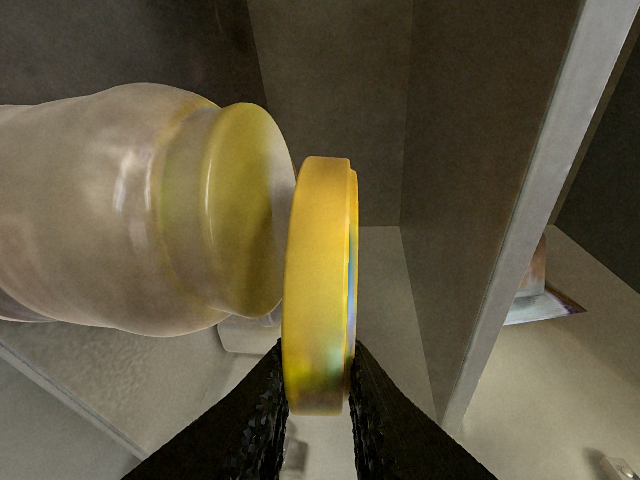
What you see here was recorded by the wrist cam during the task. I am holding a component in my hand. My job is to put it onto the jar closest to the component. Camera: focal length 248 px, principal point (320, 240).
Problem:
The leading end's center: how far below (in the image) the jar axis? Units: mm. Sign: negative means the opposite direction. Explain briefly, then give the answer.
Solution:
Leading end at (309, 276), jar at (273, 211)
Gap along the axis ≈ 20.2 mm
Pushed straight on, it lands at (272, 275)
Its miss has a component of 63.8 px toward the bottom of the picture
Scale that way ≈ 1.86 px/mm
Offset = 63.8 / 1.86 = 34.3 mm
Answer: 34.3
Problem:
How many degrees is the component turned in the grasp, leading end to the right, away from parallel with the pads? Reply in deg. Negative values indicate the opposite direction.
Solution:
-85
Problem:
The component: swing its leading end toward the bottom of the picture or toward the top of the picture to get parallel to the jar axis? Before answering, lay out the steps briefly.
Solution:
Leading end at (309, 276)
20 mm back along its center line: (347, 277)
If it were straight, that would be at (347, 277)
The difference has a component of 1.3 px toward the bottom of the picture
At about 1.97 px/mm, that's 1.3 / 1.97 = 0.7 mm
Its rear end leans asin(0.7 / 20) = 2° that way, so its leading end points toward the top of the picture
Answer: down
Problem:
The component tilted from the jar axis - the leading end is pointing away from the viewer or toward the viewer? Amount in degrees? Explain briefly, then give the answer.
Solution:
If it were straight, the component would be seen about 76° from end-on
It's seen about 82° from end-on
Its rear end leans 82 - 76 = 6° away from the viewer, so its leading end points toward the viewer
Answer: 6° toward
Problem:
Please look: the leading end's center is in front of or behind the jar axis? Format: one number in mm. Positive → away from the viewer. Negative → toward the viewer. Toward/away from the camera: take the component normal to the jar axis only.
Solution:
-0.8
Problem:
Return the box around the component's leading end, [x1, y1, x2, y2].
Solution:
[279, 156, 320, 414]
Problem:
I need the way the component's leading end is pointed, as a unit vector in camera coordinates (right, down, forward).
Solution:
[-0.99, -0.03, 0.10]
